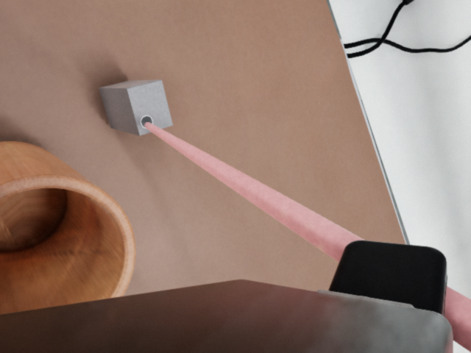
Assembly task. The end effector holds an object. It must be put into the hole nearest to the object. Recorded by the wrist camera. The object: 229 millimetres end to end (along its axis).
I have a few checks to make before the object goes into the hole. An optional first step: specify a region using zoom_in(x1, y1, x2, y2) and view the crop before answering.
zoom_in(110, 80, 210, 180)
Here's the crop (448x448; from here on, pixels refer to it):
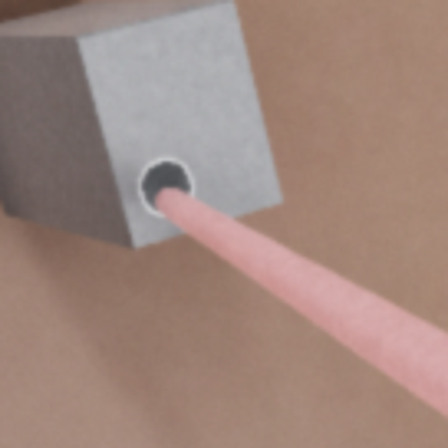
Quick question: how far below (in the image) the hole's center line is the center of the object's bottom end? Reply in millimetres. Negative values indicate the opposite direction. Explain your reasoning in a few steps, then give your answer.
Leading end at (165, 199), hole at (166, 187)
Gap along the axis ≈ 0.9 mm
Pushed straight in, it lands at (162, 198)
Its miss has a component of 11.9 px toward the bottom of the picture
Scale that way ≈ 7.07 px/mm
Offset = 11.9 / 7.07 = 1.7 mm
Answer: 1.7
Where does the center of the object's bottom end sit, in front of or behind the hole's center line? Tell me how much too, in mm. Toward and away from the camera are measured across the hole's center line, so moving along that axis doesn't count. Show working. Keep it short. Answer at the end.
Leading end at (165, 199), hole at (166, 187)
Gap along the axis ≈ 0.9 mm
Pushed straight in, it lands at (162, 198)
Its miss has a component of 1.6 px toward the viewer
Scale that way ≈ 6.7 px/mm
Offset = 1.6 / 6.7 = 0.2 mm
Answer: 0.2 mm in front
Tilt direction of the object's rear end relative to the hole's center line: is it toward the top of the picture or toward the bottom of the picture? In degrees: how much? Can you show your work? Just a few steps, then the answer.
Leading end at (165, 199)
50 mm back along its center line: (292, 277)
If it were straight, that would be at (326, 231)
The difference has a component of 51.6 px toward the bottom of the picture
At about 8.42 px/mm, that's 51.6 / 8.42 = 6.1 mm
Its rear end leans asin(6.1 / 50) = 7° that way, so its leading end points toward the top of the picture
Answer: 7 degrees down
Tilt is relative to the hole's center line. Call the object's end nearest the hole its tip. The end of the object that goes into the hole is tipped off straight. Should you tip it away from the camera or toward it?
toward
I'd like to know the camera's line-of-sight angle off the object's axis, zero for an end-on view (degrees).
20
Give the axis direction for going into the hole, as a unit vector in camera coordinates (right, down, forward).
[-0.56, -0.18, 0.81]
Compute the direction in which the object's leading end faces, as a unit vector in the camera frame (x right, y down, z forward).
[-0.48, -0.29, 0.83]
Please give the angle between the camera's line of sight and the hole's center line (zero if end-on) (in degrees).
22
